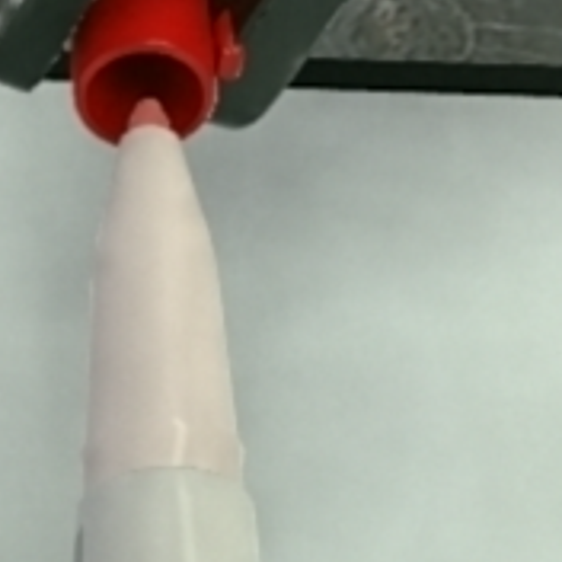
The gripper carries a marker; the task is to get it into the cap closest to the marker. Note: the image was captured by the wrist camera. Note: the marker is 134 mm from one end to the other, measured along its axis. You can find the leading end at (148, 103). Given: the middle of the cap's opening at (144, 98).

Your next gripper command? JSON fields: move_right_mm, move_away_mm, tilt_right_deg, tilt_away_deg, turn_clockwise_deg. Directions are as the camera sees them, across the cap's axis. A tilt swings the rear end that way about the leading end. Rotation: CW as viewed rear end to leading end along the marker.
{"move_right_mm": -0.3, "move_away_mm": -0.2, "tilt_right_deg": 1, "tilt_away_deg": -4, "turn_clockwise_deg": 0}
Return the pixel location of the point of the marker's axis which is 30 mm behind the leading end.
(163, 469)
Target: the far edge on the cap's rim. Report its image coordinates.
(147, 143)
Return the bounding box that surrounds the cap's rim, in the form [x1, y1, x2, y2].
[84, 51, 204, 143]
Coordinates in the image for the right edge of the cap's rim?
(205, 95)
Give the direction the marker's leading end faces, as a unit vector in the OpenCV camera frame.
[-0.07, -0.69, 0.72]
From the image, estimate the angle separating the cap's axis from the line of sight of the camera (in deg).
40°
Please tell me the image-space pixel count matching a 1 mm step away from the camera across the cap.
10.5
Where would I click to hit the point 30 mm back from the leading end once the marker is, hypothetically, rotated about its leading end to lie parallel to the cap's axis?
(169, 448)
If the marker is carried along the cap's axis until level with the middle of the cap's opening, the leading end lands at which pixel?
(148, 100)
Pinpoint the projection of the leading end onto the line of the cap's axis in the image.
(144, 102)
